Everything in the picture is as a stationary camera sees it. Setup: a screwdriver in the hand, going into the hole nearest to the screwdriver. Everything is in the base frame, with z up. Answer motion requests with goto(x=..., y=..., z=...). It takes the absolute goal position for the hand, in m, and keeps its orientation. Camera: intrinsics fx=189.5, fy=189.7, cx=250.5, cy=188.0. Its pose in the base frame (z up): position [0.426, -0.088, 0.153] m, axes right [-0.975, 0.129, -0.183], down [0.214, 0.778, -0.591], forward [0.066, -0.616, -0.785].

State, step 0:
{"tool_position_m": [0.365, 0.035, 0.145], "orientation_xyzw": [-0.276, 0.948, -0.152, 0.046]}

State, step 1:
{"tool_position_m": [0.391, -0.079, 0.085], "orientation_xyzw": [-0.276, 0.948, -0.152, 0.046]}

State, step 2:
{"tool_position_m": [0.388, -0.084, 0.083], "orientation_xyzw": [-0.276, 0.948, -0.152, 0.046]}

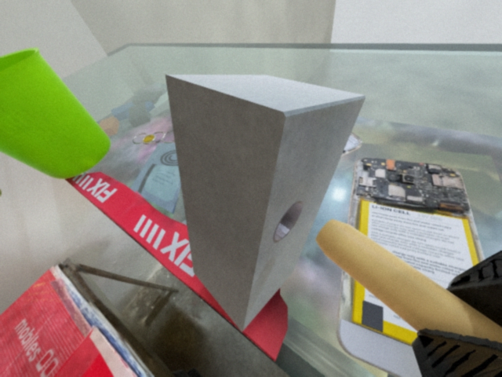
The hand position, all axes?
[0.388, -0.084, 0.083]
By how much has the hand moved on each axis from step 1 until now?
[-0.003, -0.005, -0.002]
